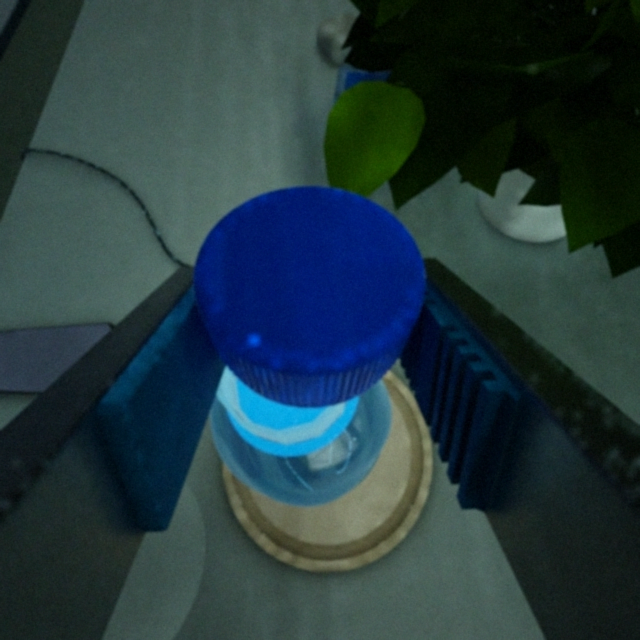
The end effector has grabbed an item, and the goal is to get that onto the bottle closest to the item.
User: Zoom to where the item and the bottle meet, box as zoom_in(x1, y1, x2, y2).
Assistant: zoom_in(180, 200, 500, 520)
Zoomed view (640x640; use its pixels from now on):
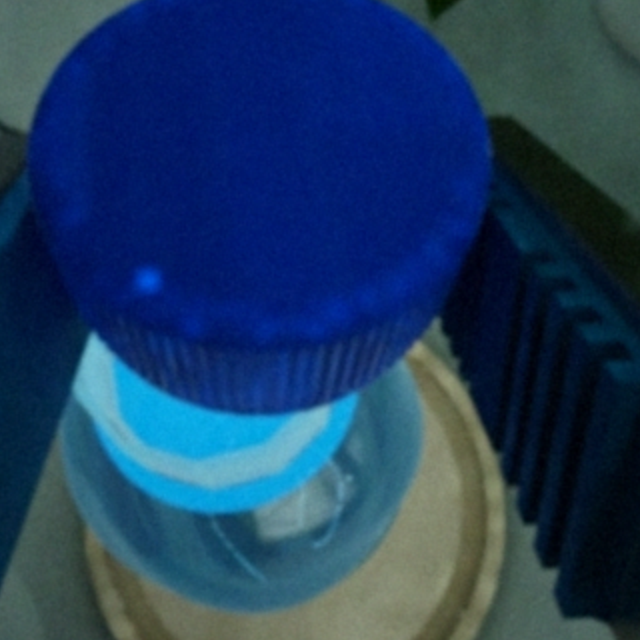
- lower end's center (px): (260, 239)
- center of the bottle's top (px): (204, 326)
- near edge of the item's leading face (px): (317, 411)
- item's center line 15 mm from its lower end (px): (260, 159)
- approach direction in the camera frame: [0.05, 0.43, 0.90]

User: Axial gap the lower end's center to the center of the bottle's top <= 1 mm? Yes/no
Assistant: no
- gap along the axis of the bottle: 15.4 mm
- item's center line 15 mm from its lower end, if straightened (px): (249, 170)
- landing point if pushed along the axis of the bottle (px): (268, 289)

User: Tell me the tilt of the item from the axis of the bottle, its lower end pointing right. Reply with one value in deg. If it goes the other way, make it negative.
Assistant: -5

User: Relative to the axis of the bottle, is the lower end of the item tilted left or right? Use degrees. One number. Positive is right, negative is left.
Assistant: -5

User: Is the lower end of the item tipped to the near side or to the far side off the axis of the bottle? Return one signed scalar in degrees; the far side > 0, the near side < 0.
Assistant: -3

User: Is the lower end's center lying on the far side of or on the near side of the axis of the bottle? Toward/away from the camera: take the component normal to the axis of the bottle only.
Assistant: far side

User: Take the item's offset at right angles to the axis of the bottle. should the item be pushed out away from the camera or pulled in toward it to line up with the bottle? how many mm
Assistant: pulled in toward the camera, 2.4 mm
